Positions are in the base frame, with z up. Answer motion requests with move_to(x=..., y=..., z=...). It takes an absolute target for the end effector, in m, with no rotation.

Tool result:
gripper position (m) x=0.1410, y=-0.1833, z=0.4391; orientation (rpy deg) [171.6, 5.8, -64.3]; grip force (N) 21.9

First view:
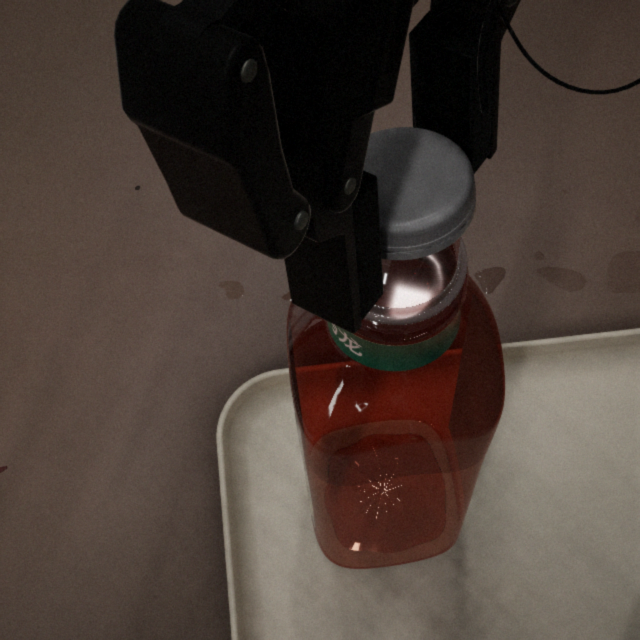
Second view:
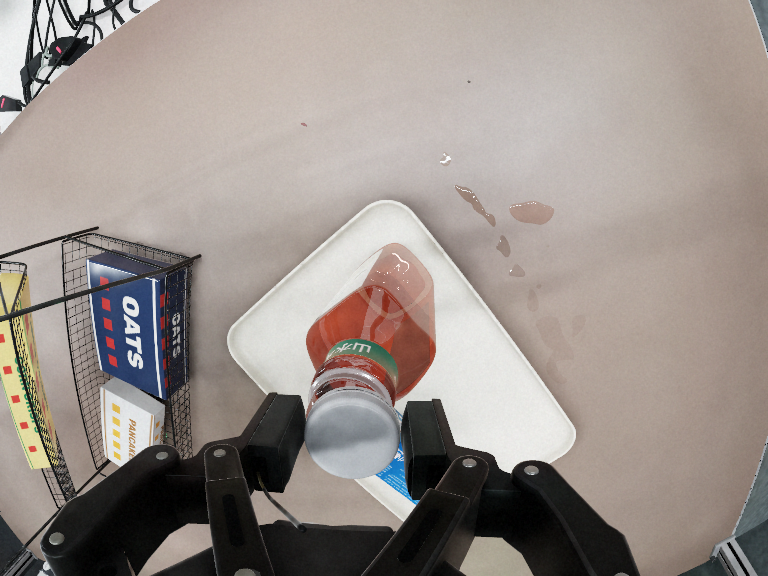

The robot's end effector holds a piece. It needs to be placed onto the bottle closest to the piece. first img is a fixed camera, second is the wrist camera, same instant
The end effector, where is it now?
x=0.1410, y=-0.1833, z=0.4391

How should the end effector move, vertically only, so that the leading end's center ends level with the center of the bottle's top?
move_to(x=0.1410, y=-0.1833, z=0.4324)

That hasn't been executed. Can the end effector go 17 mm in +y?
move_to(x=0.1410, y=-0.1663, z=0.4391)
